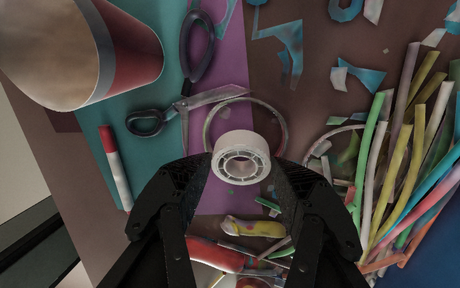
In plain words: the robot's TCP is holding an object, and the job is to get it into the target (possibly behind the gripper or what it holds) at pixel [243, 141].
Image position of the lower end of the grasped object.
(241, 151)

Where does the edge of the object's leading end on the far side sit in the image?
(235, 168)

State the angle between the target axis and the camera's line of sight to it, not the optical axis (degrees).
22°

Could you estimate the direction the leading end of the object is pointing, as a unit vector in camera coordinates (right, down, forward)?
[0.08, -0.65, 0.75]

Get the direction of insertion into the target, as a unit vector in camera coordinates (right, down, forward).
[0.17, -0.38, 0.91]

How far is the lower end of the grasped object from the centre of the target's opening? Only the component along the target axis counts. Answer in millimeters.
Can't tell exactly from this far: probably 5 to 24 mm. A closer look would help.

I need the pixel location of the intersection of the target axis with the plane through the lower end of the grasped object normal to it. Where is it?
(242, 145)

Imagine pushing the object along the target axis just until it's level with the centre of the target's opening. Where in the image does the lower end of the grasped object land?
(242, 146)

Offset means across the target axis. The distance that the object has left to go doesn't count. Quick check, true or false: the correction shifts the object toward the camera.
True

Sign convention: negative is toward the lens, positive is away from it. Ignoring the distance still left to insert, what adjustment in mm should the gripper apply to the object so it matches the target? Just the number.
-5.8

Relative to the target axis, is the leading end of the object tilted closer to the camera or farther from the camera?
closer

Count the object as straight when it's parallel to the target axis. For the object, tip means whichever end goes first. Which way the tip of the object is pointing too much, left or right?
It points too much to the left.
